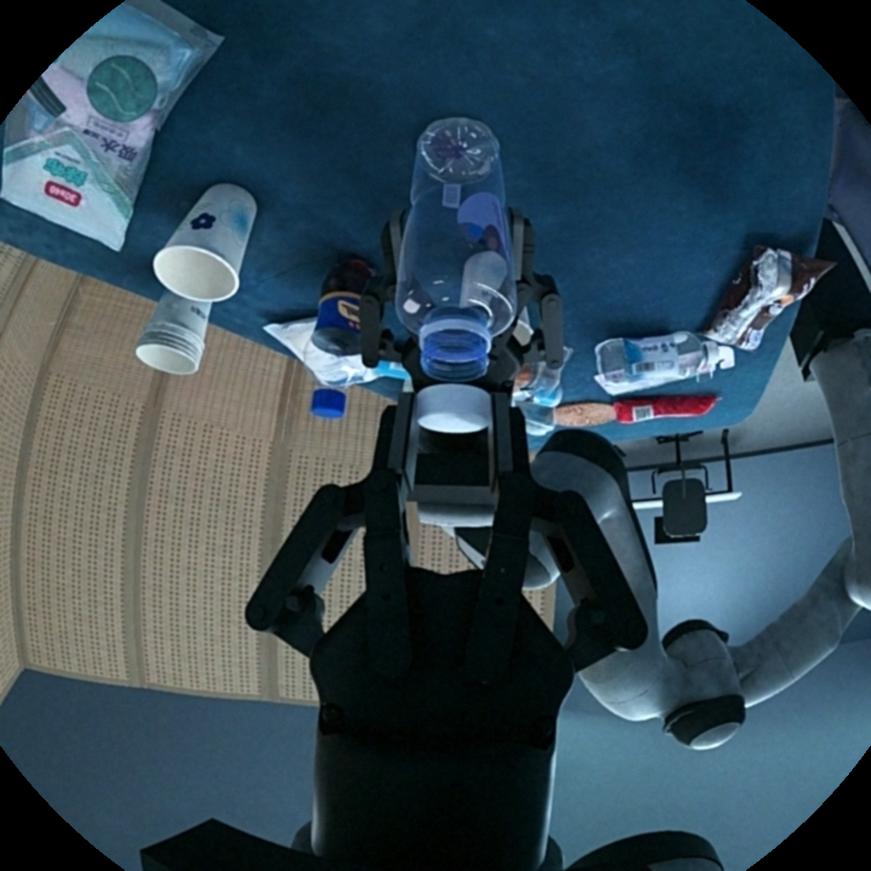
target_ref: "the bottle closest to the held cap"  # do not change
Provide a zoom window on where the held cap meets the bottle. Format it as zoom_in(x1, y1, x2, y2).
zoom_in(400, 330, 520, 450)
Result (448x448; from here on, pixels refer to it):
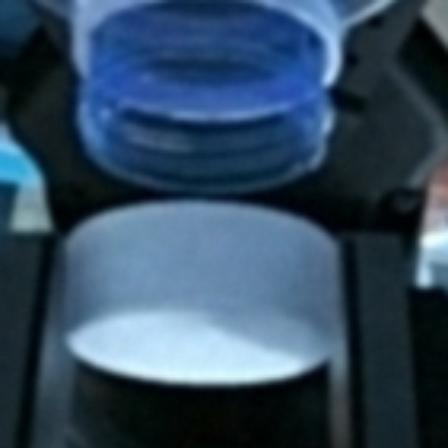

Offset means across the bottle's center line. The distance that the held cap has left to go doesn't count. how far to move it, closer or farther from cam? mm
closer, 6 mm

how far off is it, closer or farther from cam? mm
farther, 6 mm

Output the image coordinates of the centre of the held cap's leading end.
(202, 251)

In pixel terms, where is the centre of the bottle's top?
(204, 146)

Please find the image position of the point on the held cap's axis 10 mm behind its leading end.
(200, 334)

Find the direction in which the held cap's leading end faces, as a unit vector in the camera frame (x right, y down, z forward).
[0.05, -0.97, 0.24]

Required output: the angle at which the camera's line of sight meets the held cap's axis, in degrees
70

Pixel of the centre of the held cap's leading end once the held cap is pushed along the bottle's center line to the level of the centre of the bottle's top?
(205, 168)
